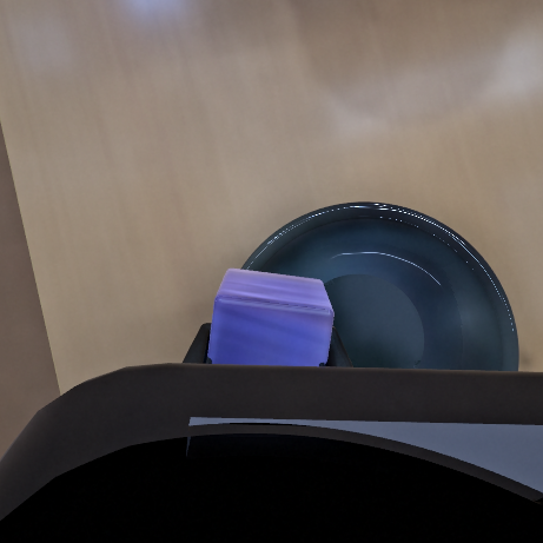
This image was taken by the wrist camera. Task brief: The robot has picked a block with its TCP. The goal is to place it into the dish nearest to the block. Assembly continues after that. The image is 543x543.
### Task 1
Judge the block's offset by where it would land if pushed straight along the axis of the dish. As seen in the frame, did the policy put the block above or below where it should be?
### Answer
Above
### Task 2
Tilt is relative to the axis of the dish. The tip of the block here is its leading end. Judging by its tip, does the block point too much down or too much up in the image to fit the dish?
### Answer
up
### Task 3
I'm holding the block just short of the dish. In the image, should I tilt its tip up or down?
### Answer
Down
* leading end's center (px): (268, 326)
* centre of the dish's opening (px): (366, 353)
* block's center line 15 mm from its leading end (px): (267, 347)
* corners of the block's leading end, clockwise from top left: (226, 266), (323, 278), (307, 385), (213, 374)
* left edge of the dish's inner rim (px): (231, 353)
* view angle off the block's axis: 19.8 degrees
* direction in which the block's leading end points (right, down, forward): [-0.01, -0.11, 0.99]
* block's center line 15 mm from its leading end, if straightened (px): (265, 339)
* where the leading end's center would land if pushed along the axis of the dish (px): (269, 318)
